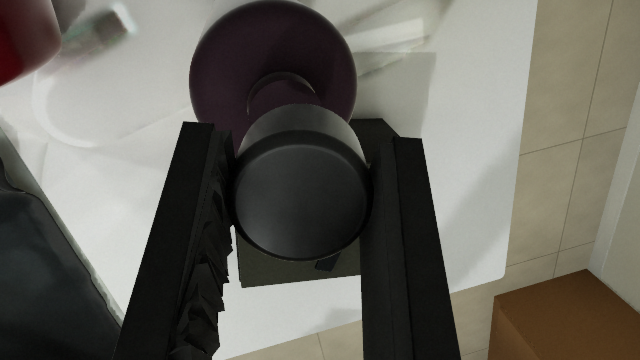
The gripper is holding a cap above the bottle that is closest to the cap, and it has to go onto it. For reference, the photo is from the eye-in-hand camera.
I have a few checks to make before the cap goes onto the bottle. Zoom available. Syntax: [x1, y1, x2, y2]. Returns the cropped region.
[160, 10, 400, 250]
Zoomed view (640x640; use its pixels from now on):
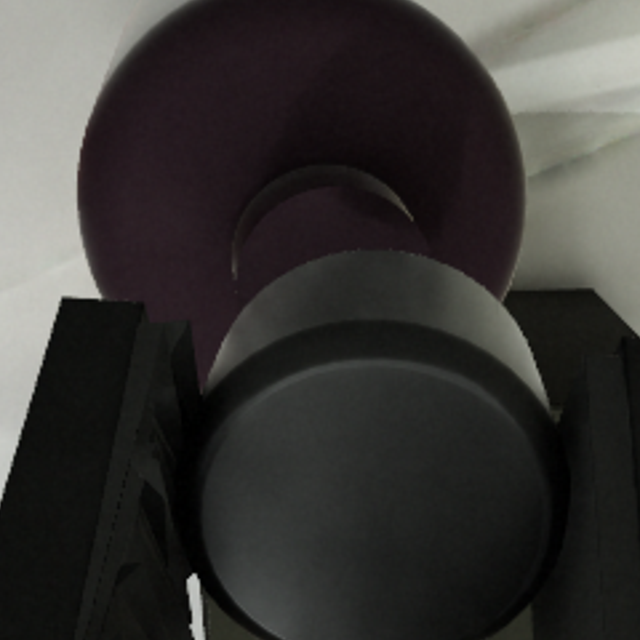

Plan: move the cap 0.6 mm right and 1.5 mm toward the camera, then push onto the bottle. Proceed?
Not yet. Tilt the cap's rear end 9 degrees right and 6 degrees away from the camera, pivoting on its leading end. Then make that move, and slide it straight on.
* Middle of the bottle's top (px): (336, 285)
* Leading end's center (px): (376, 409)
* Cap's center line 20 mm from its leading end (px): (374, 503)
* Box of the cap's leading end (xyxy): [212, 248, 539, 548]
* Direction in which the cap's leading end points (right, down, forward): [-0.03, -0.45, 0.89]
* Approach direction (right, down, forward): [-0.20, -0.49, 0.85]
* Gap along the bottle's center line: 32.7 mm
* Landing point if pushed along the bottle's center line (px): (336, 297)
